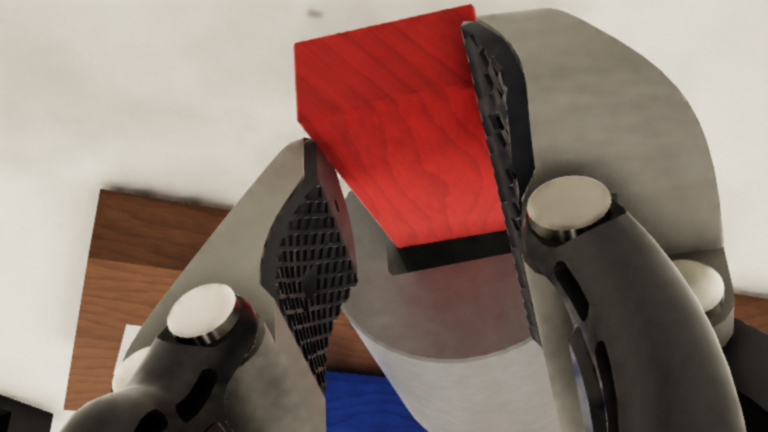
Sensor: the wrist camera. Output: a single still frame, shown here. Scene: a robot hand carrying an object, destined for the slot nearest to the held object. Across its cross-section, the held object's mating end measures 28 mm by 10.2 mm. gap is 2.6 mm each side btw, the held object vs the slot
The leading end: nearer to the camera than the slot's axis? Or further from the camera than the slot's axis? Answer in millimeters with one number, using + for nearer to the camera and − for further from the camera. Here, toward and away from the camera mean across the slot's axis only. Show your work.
Leading end at [456, 228], slot at [458, 232]
Gap along the axis ≈ 2.5 mm
Pushed straight in, it lands at [458, 234]
Its miss has a component of 1.6 px nearer to the camera
Scale that way ≈ 3.71 px/mm
Offset = 1.6 / 3.71 = 0.4 mm
Answer: 0.4

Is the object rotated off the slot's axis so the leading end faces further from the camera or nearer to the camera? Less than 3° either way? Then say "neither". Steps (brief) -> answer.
Leading end at [456, 228]
50 mm back along its center line: [409, 120]
If it were straight, that would be at [402, 72]
The difference has a component of 42.6 px nearer to the camera
At about 4.27 px/mm, that's 42.6 / 4.27 = 10.0 mm
Its tail end leans asin(10.0 / 50) = 12° that way, so its leading end points further from the camera
Answer: further

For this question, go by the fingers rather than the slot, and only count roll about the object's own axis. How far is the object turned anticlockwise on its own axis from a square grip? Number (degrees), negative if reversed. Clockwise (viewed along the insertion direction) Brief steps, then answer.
Across its leading end, its midline runs from [395, 239] to [519, 217]
Square in the fingers, that would run from [395, 239] to [519, 216]
So it's rolled about 1° clockwise
Answer: -1
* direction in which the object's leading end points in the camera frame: [0.24, 0.37, 0.90]
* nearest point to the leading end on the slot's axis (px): [456, 227]
